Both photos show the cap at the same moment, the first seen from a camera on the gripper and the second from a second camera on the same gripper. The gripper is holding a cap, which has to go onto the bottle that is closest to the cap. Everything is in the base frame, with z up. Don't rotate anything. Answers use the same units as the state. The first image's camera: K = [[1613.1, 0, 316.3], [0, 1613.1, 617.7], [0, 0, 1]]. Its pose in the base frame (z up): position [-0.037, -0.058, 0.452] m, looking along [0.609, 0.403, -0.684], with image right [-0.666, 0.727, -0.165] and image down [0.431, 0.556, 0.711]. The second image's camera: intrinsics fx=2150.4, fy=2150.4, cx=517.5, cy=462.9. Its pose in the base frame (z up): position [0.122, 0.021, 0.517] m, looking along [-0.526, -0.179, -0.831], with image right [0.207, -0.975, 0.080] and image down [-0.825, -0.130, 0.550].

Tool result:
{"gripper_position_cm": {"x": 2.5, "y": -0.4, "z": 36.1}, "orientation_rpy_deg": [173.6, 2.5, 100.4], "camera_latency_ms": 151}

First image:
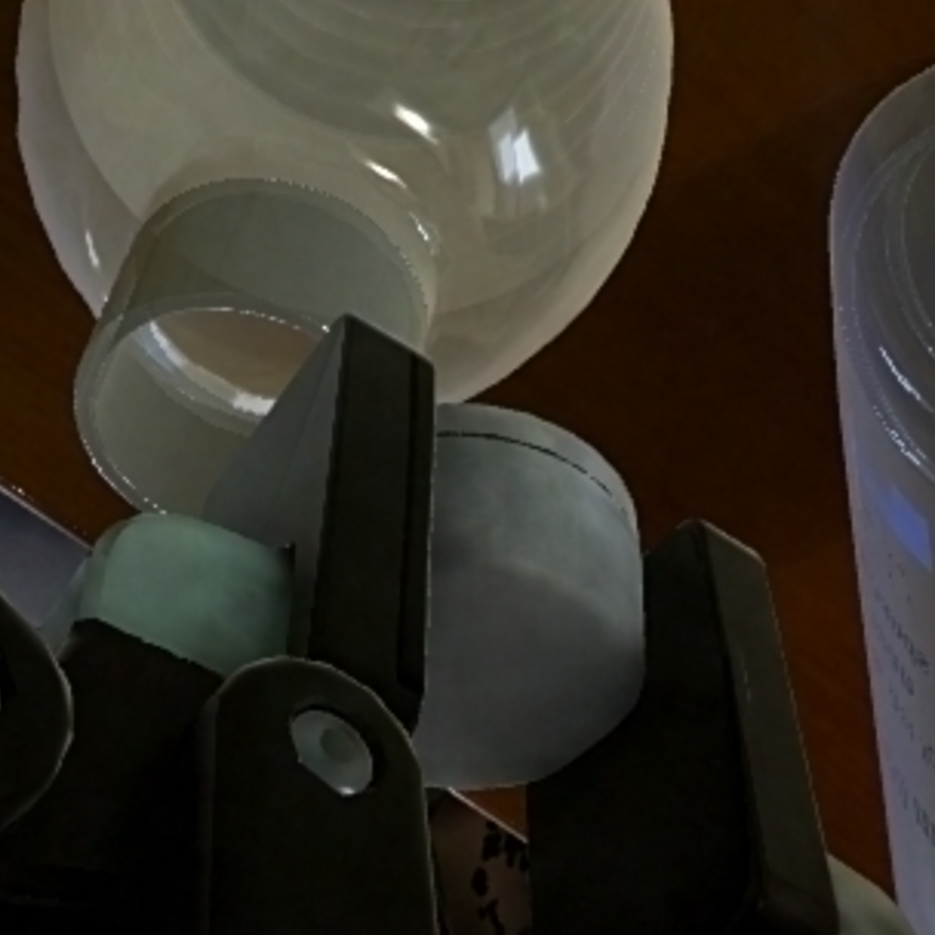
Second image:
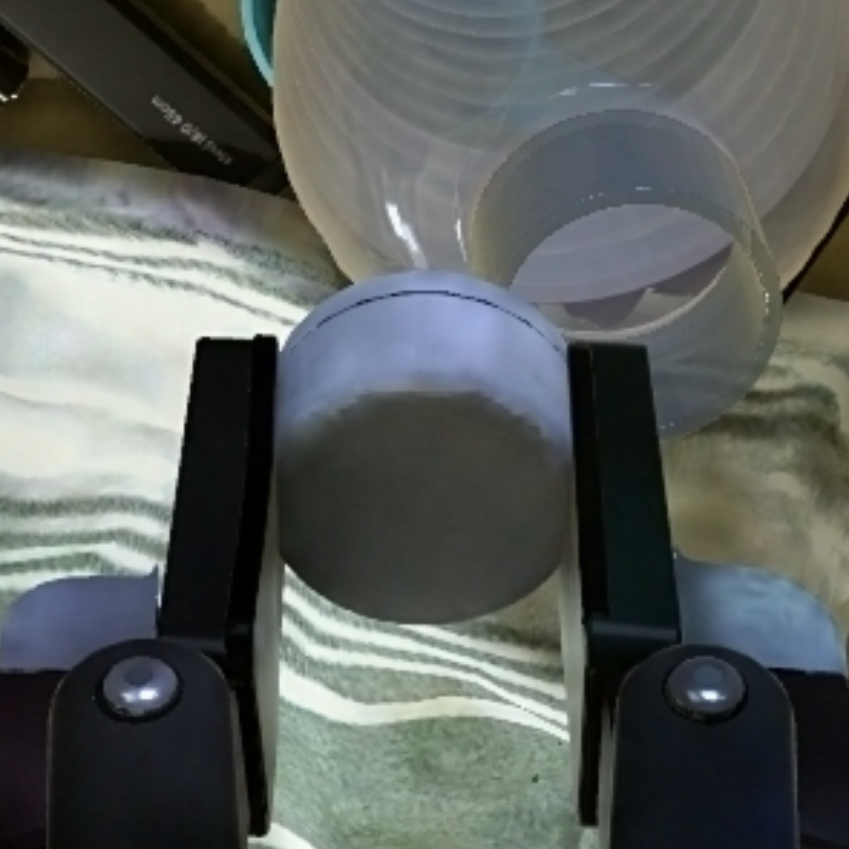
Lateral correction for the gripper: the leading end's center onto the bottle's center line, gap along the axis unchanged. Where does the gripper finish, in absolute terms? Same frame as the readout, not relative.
{"x": 3.3, "y": -2.1, "z": 36.1}
